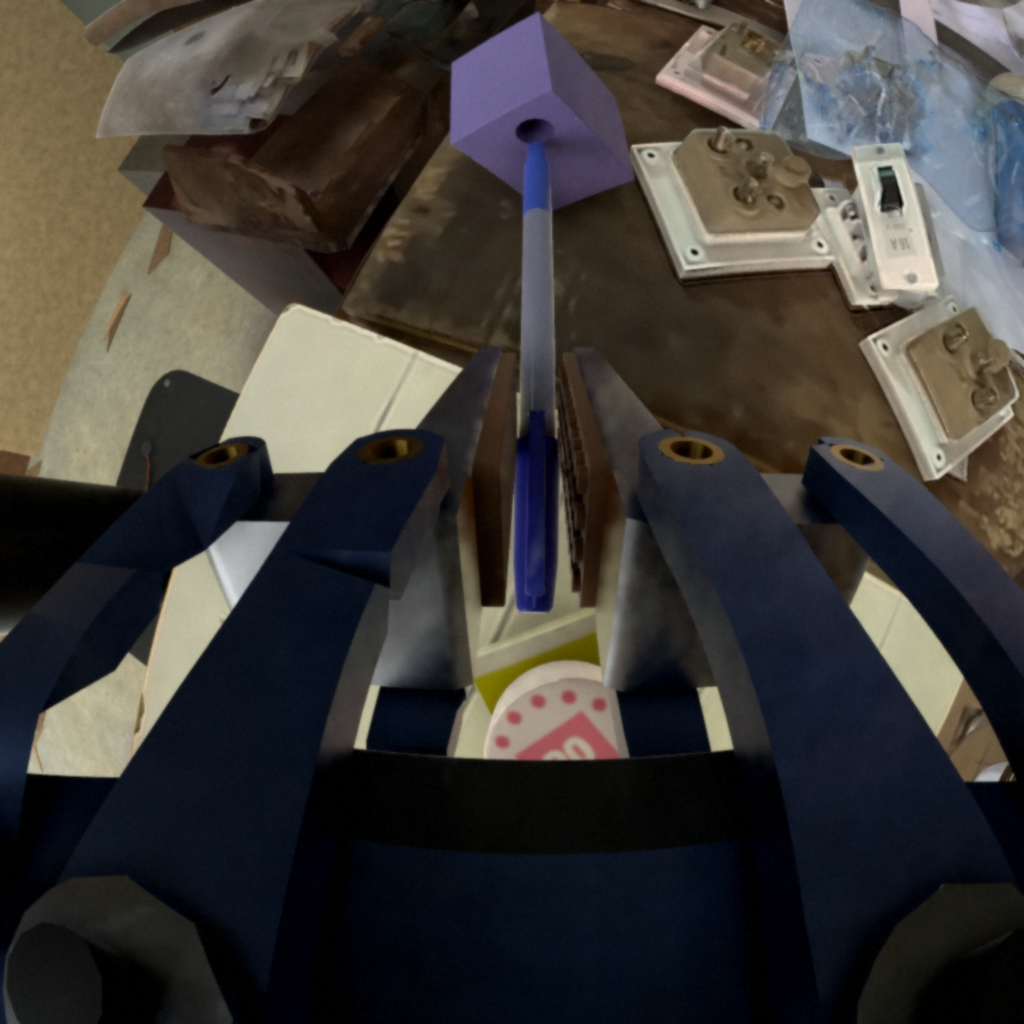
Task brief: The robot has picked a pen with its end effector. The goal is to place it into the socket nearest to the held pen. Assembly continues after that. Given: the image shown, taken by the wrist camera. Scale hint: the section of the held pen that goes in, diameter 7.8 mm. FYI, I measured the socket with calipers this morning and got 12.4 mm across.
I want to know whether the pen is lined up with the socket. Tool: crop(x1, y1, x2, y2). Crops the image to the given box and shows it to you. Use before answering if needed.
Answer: crop(460, 60, 610, 210)
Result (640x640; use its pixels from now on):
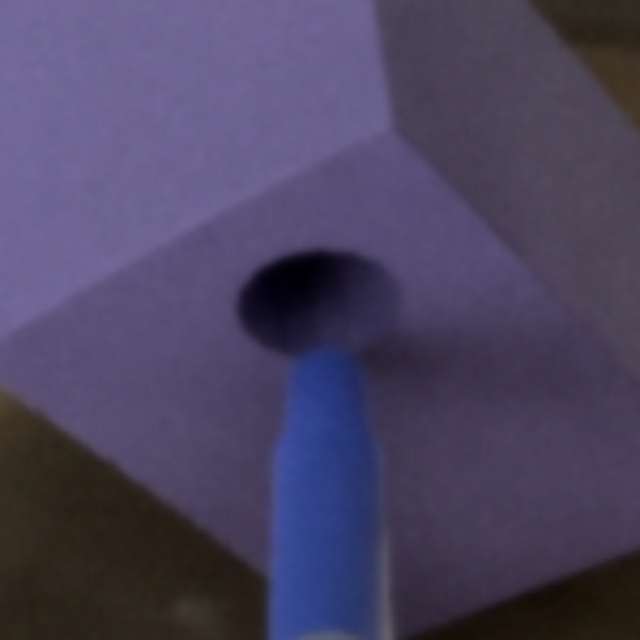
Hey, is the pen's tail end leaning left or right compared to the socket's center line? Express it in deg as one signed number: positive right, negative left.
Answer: -3
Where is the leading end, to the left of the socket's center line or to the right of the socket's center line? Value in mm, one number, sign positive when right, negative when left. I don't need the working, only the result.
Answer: 0
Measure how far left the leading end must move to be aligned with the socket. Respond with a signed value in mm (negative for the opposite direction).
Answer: 0
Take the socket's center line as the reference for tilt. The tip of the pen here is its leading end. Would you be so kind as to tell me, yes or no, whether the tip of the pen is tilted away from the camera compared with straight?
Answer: Yes
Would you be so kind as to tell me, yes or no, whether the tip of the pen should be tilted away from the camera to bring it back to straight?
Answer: No
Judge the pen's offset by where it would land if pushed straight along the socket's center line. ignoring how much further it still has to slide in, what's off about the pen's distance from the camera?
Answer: it's too far
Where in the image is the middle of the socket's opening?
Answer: [320, 305]
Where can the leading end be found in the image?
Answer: [327, 370]
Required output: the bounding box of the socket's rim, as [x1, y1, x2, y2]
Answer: [236, 249, 402, 358]
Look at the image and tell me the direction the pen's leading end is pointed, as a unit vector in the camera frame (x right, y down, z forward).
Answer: [0.02, -0.97, 0.24]
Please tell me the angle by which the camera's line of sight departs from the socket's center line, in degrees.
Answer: 45
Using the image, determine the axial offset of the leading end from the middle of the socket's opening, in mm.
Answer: 3
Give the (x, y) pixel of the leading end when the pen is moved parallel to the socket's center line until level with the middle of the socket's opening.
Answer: [324, 342]
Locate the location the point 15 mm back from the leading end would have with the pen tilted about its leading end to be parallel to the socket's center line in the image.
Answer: [342, 509]
